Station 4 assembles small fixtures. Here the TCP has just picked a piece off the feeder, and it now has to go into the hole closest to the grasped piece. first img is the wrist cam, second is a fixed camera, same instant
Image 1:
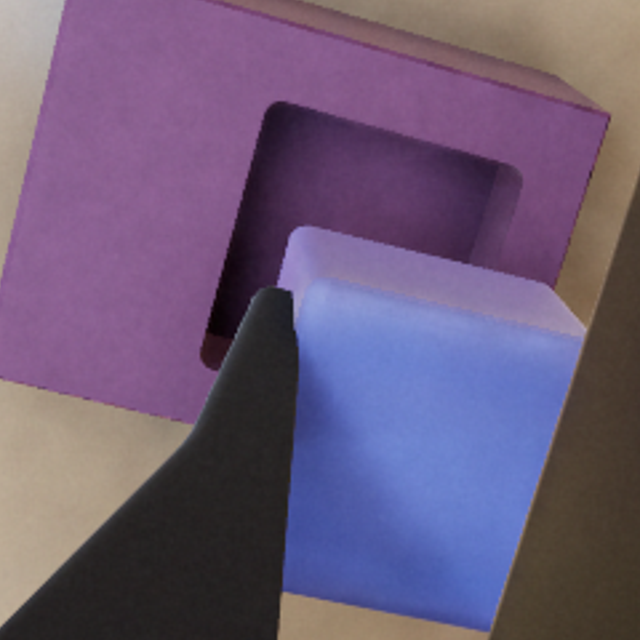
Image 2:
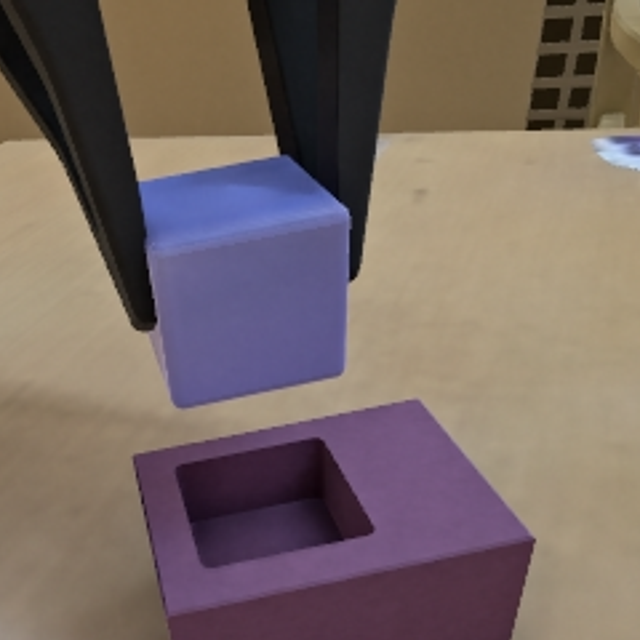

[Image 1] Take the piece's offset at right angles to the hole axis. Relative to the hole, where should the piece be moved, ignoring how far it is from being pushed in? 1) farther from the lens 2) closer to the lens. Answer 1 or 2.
2
